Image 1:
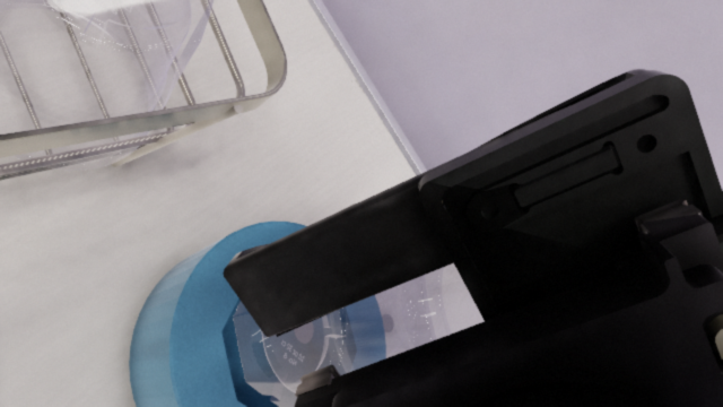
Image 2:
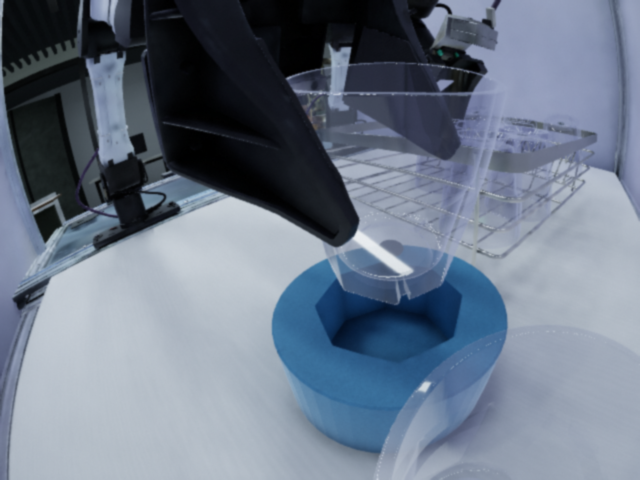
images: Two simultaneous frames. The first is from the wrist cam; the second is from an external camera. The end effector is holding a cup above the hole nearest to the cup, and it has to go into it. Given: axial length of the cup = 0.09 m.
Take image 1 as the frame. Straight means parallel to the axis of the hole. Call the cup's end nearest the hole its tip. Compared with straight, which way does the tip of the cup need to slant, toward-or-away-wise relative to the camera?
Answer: Away from the camera
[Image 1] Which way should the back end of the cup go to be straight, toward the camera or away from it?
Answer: Toward the camera, by 14°.
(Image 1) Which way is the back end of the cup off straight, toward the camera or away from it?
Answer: Away from the camera, by 14°.
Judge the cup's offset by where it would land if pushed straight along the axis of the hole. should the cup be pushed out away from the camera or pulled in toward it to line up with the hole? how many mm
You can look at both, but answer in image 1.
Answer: pushed out away from the camera, 15 mm
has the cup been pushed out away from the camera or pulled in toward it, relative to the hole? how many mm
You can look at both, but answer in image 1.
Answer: pulled in toward the camera, 15 mm
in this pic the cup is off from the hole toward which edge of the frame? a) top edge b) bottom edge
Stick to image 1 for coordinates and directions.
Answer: a
